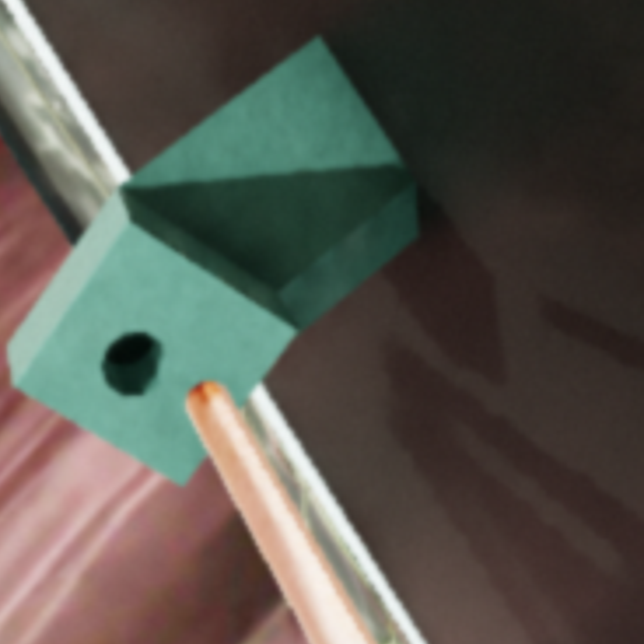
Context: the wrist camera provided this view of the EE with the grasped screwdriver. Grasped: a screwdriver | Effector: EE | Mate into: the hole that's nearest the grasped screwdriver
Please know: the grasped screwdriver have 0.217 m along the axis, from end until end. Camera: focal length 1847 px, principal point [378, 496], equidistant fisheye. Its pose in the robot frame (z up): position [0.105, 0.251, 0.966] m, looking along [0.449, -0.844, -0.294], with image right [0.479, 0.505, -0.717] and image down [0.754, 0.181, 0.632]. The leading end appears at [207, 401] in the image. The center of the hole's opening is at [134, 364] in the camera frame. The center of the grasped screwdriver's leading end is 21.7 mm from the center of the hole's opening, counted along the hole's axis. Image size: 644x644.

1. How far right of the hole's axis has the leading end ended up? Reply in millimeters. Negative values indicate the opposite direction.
7.5
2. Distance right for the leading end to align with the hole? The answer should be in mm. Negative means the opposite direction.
-7.5
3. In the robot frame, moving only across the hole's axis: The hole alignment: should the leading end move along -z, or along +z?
+z
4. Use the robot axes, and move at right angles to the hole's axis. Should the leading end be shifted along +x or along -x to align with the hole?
-x
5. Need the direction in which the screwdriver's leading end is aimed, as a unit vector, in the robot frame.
[-0.12, -0.93, -0.34]
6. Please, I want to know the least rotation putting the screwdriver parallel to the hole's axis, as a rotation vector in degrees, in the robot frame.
[0, -2, 6]
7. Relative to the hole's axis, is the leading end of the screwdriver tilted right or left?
left
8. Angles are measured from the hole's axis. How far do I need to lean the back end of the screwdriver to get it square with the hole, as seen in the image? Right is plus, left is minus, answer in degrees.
-1.5°
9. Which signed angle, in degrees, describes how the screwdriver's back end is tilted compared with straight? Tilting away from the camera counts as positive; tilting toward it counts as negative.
+5.7°
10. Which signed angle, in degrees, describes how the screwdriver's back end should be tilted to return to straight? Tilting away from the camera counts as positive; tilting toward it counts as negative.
-5.7°
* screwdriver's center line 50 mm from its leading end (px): [302, 596]
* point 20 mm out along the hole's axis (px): [151, 414]
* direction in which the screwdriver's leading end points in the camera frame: [-0.29, -0.47, 0.83]
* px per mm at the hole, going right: 7.0
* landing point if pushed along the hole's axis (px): [184, 347]
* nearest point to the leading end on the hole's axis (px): [153, 419]
